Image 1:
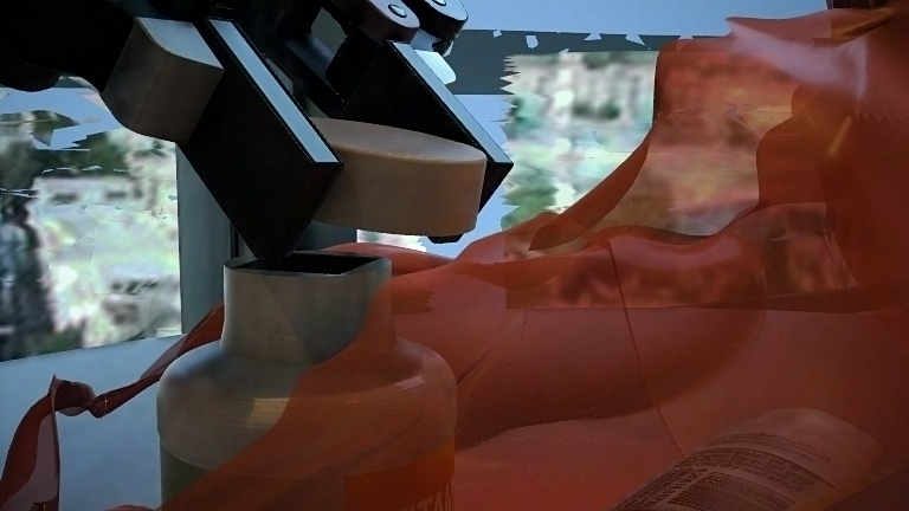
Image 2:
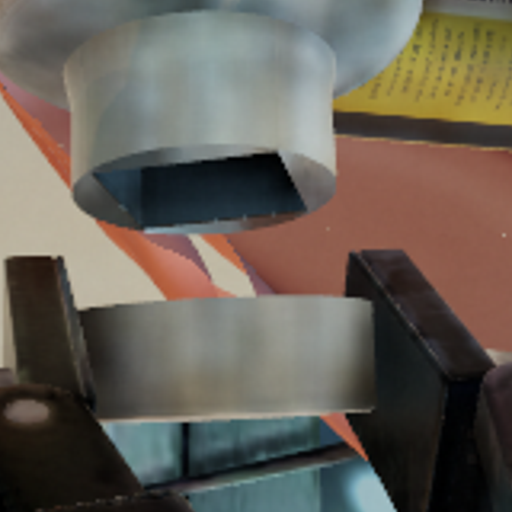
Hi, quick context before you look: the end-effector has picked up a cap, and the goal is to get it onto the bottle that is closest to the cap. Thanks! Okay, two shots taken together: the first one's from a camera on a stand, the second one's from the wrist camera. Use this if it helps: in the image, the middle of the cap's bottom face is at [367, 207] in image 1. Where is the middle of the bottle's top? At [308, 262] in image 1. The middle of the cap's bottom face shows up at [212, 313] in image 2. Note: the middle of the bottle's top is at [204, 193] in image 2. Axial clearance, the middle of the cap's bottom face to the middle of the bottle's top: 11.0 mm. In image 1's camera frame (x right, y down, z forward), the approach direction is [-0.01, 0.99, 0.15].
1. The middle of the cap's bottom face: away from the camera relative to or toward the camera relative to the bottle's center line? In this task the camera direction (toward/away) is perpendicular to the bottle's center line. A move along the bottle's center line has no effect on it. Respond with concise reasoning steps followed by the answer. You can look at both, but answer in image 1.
Image 1: leading end at [367, 207], bottle at [308, 262]
Image 2: leading end at [212, 313], bottle at [204, 193]
Let g be the gap along the axis, d the offset away from image 1's camera, and s the offset to the right in image 1
s ≈ 10.7 mm
In image 1 it looks 9.7 mm out along the axis: 0.99 g + 0.16 d = 9.7
In image 2 it looks 0.4 mm across the axis (right is positive): 0.81 d + 0.58 s = 0.4
Solving: g = 11.0 mm, d = -7.2 mm
Answer: Toward
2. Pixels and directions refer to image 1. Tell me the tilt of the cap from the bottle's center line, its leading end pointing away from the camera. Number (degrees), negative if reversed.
5
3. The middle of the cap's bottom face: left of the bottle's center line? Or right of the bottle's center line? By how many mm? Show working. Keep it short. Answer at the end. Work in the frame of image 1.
Leading end at [367, 207], bottle at [308, 262]
Gap along the axis ≈ 11.0 mm
Pushed straight on, it lands at [367, 268]
Its miss has a component of 58.7 px right
Scale that way ≈ 5.5 px/mm
Offset = 58.7 / 5.5 = 10.7 mm
Answer: Right, 10.7 mm
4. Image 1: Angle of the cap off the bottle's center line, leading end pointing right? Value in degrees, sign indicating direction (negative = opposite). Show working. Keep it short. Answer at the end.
Leading end at [367, 207]
10 mm back along its center line: [375, 152]
If it were straight, that would be at [367, 151]
The difference has a component of 8.1 px right
At about 5.67 px/mm, that's 8.1 / 5.67 = 1.4 mm
Its tail end leans asin(1.4 / 10) = 8° that way, so its leading end points left
Answer: -8
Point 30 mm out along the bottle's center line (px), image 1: [307, 99]
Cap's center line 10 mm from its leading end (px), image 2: [214, 395]
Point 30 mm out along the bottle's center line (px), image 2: [211, 451]
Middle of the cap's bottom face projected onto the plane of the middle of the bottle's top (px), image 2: [209, 228]
